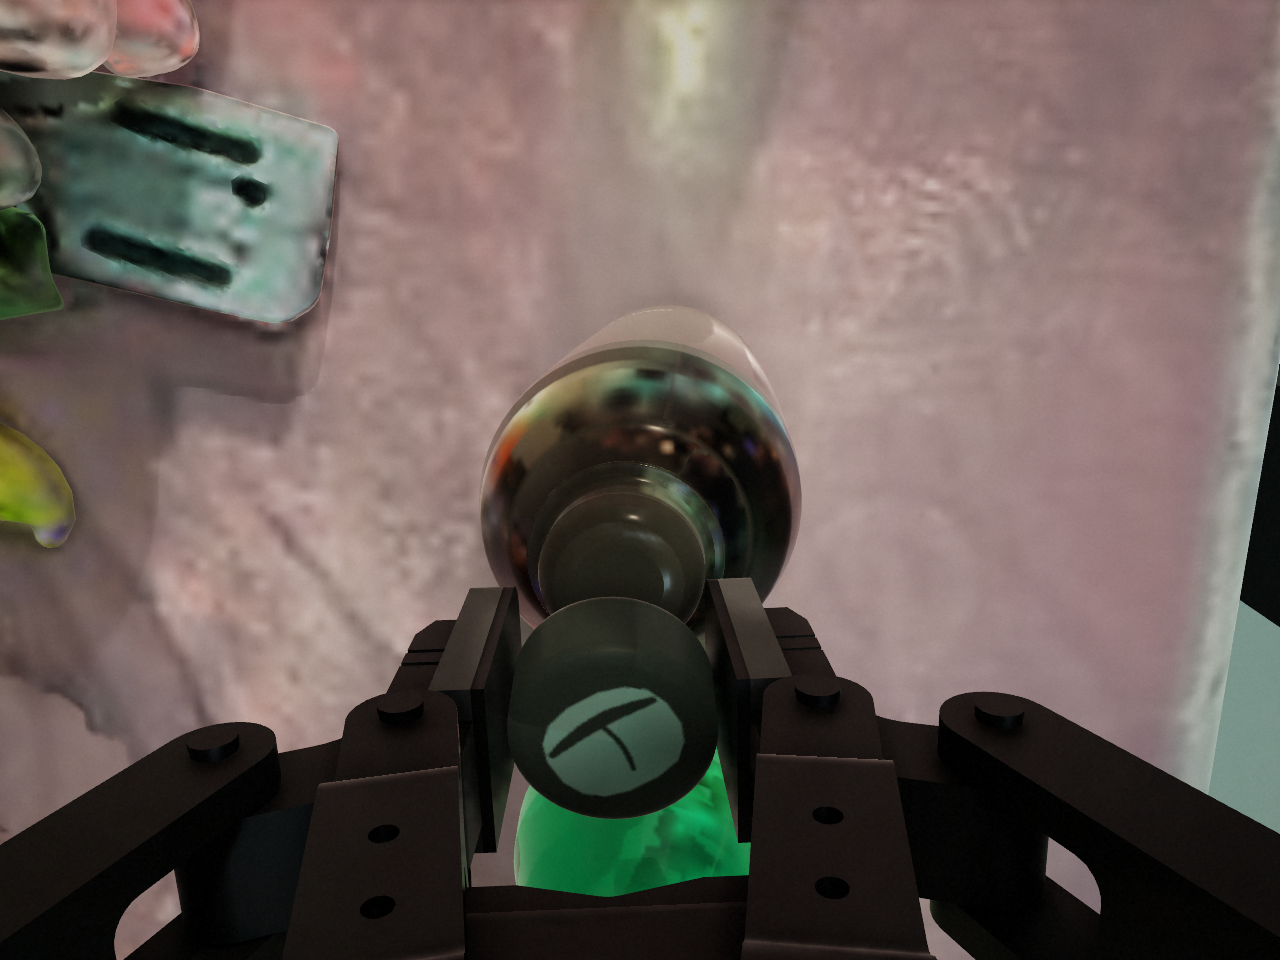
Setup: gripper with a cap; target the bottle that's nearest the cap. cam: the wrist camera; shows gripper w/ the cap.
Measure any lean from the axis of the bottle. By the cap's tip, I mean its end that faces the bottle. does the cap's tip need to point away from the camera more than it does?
yes
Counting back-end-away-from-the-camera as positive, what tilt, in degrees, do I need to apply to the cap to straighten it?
-8 degrees
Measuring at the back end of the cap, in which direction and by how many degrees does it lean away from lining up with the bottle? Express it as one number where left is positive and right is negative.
-6°
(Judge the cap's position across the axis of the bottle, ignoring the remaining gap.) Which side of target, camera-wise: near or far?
Far.
